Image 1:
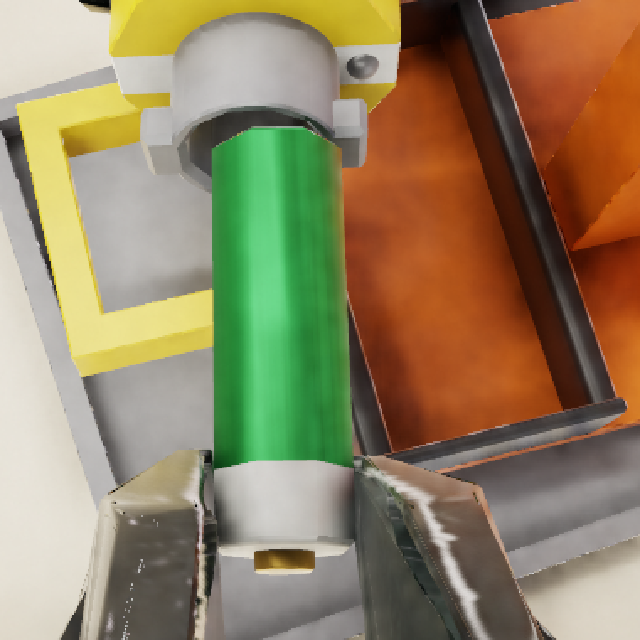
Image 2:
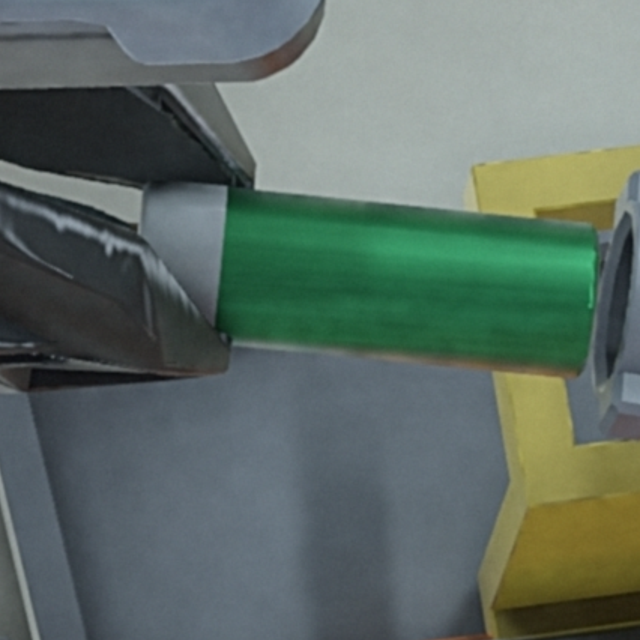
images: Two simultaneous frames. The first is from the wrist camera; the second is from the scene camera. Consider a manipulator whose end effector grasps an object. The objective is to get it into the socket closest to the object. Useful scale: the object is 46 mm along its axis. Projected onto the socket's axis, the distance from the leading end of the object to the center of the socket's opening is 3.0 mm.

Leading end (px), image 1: (274,155)
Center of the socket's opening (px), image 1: (254,156)
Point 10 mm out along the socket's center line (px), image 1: (253,233)
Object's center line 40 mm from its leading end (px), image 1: (283,512)
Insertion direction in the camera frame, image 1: [0.02, -0.95, 0.31]
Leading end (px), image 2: (591,302)
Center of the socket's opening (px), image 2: (613,300)
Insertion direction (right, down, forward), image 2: [0.97, 0.15, 0.17]
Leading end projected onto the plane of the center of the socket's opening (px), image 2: (621,307)
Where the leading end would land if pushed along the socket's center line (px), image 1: (275,132)
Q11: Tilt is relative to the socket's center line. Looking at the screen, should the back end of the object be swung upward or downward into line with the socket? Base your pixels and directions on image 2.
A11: upward
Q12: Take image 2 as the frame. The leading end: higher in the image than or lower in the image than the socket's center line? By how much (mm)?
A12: Lower, 1 mm
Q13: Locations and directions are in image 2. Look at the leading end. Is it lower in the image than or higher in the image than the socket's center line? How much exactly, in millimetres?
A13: Lower, 1 mm
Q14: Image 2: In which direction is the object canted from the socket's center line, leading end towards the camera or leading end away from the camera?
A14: Towards
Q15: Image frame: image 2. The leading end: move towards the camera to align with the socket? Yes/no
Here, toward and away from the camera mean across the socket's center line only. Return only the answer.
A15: No
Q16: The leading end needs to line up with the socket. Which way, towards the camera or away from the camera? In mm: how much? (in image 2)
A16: Away, 5 mm
